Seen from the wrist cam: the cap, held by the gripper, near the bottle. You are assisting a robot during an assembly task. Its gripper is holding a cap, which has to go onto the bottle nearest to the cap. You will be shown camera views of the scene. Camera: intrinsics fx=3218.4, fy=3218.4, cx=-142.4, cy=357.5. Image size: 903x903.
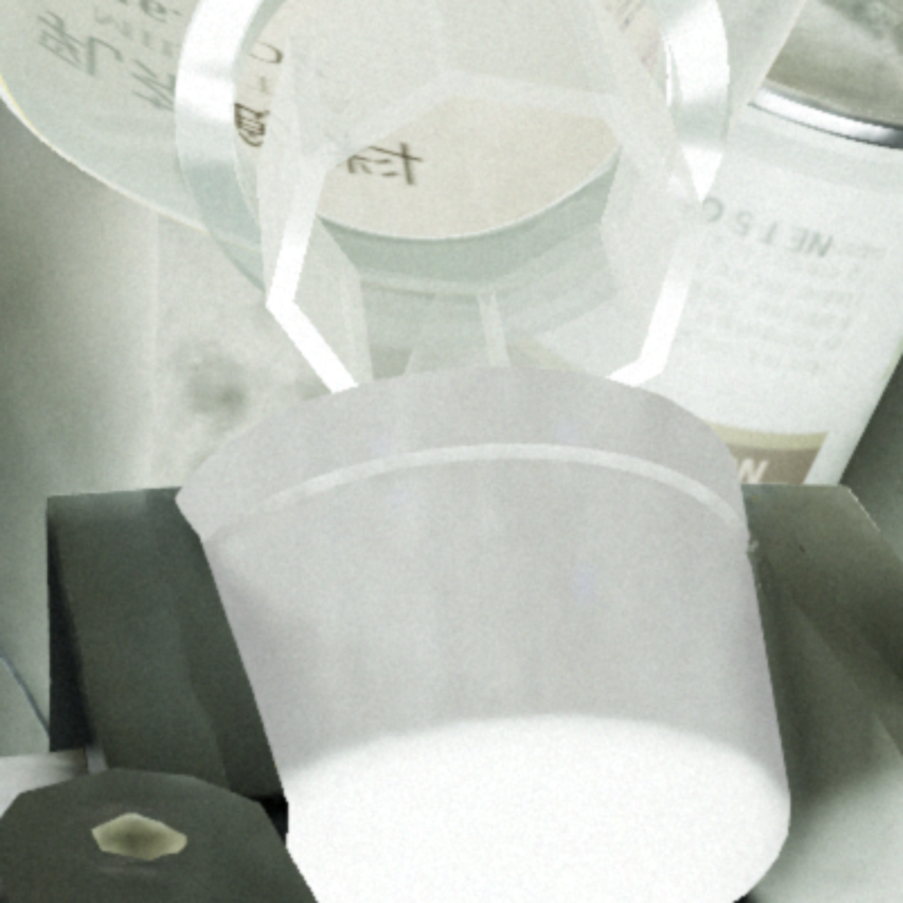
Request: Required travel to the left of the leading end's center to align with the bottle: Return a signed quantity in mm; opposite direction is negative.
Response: -4

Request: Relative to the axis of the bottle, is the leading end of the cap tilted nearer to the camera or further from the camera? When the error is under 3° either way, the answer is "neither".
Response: nearer

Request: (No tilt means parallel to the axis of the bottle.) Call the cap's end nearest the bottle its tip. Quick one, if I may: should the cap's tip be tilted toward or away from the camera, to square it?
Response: Away

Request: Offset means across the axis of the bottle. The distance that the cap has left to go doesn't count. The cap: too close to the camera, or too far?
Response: Too far

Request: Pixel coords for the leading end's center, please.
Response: (448, 516)

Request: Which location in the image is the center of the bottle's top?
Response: (484, 267)

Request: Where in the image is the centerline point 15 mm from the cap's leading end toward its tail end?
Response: (483, 781)

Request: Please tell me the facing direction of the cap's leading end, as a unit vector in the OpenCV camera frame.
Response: [-0.02, -0.84, 0.54]

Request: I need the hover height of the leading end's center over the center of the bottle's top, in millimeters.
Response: 15 mm

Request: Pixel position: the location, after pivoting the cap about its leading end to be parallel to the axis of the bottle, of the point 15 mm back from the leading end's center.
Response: (477, 685)

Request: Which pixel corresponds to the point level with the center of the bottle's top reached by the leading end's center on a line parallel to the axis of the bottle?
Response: (423, 369)
